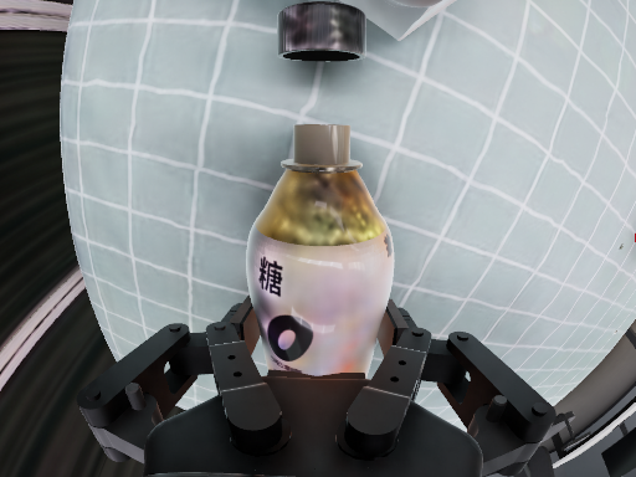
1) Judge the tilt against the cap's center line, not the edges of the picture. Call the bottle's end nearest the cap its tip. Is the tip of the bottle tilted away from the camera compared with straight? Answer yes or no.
yes
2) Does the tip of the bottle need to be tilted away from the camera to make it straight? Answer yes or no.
no
